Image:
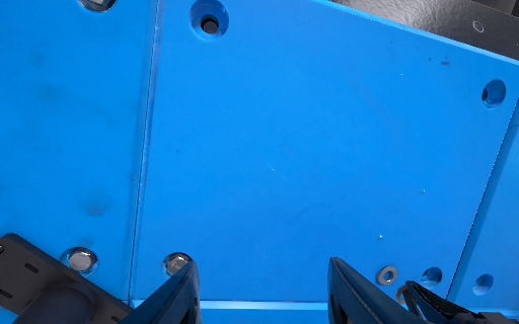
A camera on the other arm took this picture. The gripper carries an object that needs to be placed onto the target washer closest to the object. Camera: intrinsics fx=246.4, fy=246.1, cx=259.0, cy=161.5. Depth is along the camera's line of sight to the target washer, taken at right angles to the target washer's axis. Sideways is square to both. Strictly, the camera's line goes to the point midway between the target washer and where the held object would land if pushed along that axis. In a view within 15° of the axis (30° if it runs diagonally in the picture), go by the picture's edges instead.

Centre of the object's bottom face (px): x=405, y=293
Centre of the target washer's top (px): x=388, y=276
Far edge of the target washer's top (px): x=394, y=281
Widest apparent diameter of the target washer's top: 20 px
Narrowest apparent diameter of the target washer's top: 15 px
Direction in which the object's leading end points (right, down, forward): [-0.12, -0.17, 0.98]
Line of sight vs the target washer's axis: 51 degrees
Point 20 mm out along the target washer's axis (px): x=398, y=285
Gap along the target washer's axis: 33.9 mm
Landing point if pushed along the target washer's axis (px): x=388, y=277
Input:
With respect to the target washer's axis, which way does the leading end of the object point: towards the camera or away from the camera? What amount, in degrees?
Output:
Away, 5 degrees
